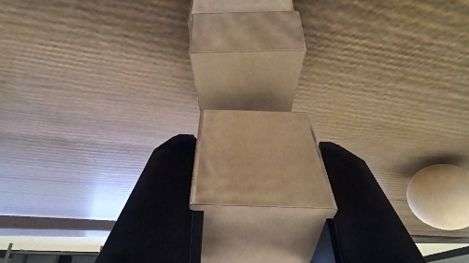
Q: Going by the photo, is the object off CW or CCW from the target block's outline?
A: It's off 2.8° CW.
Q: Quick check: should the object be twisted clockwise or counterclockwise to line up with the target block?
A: counterclockwise
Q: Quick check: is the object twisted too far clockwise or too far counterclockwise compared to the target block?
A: clockwise
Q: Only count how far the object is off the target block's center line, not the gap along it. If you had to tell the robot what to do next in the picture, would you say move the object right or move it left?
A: I'd say move it left.
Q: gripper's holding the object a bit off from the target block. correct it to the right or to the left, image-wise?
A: to the left
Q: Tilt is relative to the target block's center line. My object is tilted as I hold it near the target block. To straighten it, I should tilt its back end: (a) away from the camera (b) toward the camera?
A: a
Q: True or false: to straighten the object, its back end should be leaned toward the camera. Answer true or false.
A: false
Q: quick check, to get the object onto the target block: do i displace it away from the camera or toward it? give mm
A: away from the camera, 2.4 mm
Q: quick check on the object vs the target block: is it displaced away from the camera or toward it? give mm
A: toward the camera, 2.4 mm
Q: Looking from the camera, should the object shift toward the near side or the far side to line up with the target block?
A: Far side
